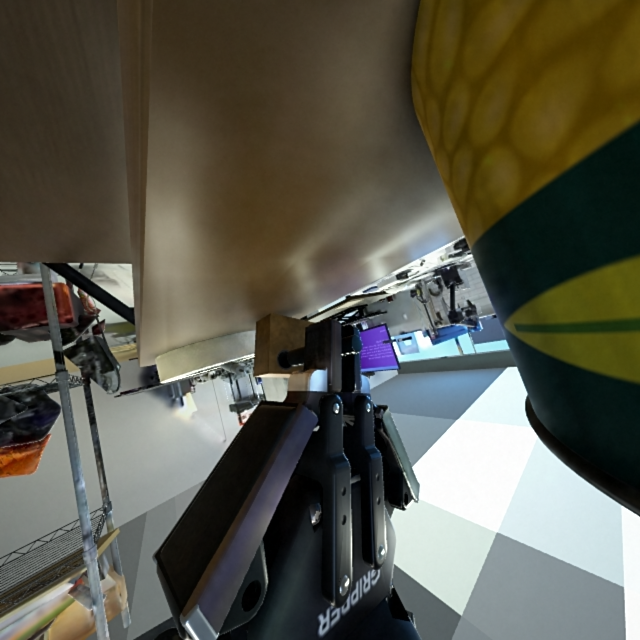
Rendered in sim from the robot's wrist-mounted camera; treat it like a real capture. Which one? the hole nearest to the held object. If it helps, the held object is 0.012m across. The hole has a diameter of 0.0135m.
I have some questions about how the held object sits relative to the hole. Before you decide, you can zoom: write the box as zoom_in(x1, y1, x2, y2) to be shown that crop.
zoom_in(220, 330, 320, 430)
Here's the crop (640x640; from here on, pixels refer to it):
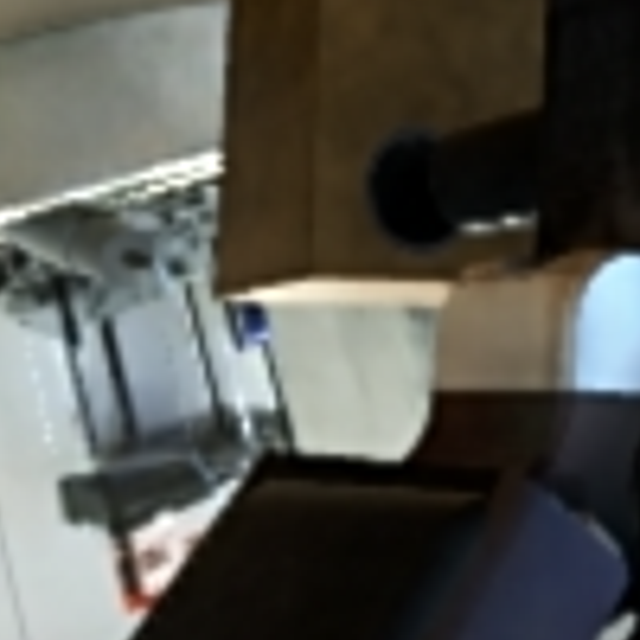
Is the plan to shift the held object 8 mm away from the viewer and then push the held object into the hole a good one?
Not yet. Swing the held object's rear end 2.9 degrees toward the viewer, pivoting on its leading end. Then make that move, and push it straight in.
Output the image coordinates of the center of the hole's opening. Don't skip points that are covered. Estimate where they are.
[421, 189]
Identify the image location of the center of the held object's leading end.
[473, 178]
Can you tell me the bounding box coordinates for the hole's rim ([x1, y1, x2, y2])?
[373, 135, 467, 245]
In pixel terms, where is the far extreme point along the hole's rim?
[465, 177]
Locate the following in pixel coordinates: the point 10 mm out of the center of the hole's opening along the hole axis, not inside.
[467, 177]
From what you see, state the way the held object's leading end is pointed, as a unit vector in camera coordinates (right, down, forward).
[-0.69, 0.25, 0.68]
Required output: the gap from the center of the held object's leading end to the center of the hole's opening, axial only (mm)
22 mm
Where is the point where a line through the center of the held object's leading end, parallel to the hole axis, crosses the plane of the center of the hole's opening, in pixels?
[369, 207]
